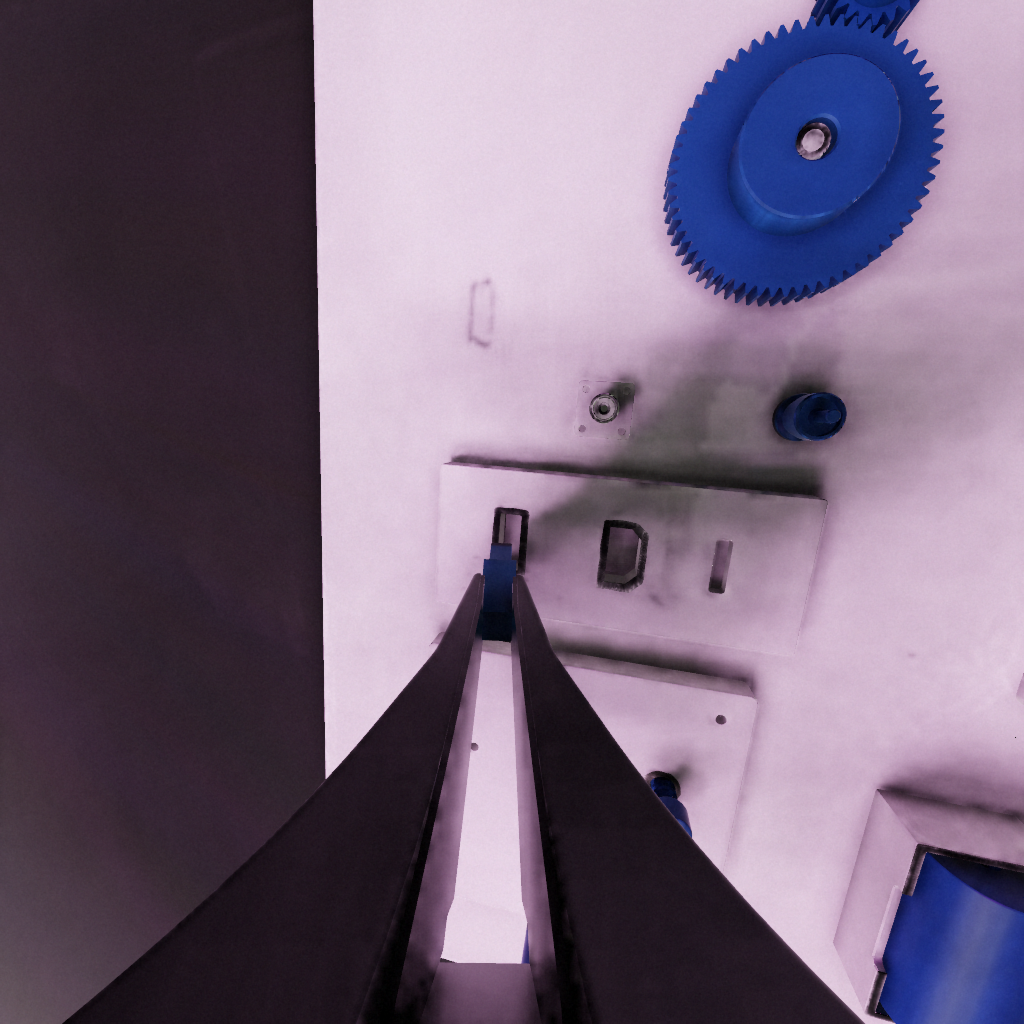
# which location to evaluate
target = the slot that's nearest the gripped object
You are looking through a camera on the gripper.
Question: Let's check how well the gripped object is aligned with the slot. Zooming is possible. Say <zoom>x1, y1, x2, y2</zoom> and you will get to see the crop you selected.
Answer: <zoom>400, 470, 590, 660</zoom>
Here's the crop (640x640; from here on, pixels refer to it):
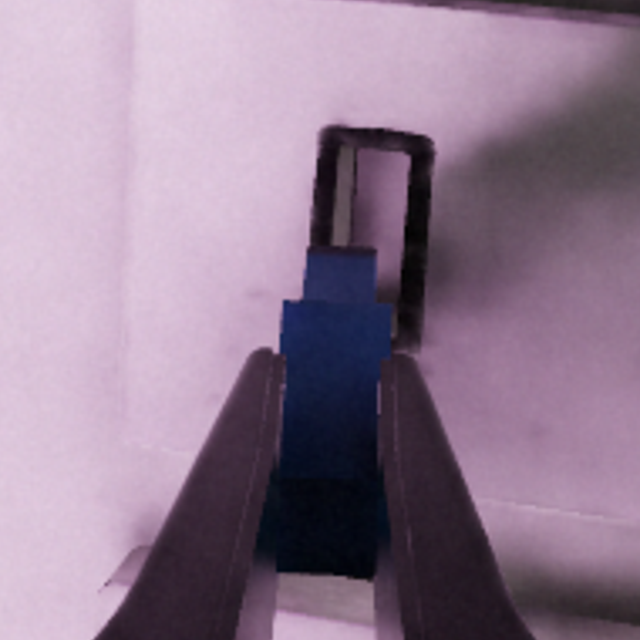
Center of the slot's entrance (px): (367, 244)
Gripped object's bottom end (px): (340, 330)
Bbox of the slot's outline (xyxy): [324, 144, 411, 342]
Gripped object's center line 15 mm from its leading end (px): (333, 432)
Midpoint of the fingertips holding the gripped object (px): (325, 373)
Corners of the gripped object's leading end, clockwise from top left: (307, 245), (377, 247), (370, 411), (305, 409)
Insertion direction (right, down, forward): [0.20, -0.19, 0.96]
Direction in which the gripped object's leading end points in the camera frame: [0.02, -0.46, 0.89]
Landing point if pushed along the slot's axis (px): (361, 300)
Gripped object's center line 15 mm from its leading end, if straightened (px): (300, 386)

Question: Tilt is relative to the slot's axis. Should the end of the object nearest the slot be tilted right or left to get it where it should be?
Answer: right

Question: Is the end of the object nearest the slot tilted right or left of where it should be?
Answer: left

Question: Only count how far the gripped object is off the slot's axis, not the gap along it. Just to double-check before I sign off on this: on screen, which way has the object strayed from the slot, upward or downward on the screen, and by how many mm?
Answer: Downward, 5.8 mm

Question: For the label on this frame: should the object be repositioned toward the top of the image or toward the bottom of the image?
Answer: Top

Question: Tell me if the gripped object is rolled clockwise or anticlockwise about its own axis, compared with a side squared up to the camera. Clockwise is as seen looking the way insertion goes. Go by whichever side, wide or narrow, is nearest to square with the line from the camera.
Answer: Anticlockwise

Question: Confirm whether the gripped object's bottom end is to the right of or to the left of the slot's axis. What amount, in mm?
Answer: Left, 0.5 mm

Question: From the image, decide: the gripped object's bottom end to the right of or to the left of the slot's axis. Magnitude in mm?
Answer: Left, 0.5 mm

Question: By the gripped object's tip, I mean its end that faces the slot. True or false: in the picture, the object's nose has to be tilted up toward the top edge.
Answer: False

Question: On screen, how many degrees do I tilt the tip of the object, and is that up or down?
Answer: 16.2°, down
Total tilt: 19.2 degrees
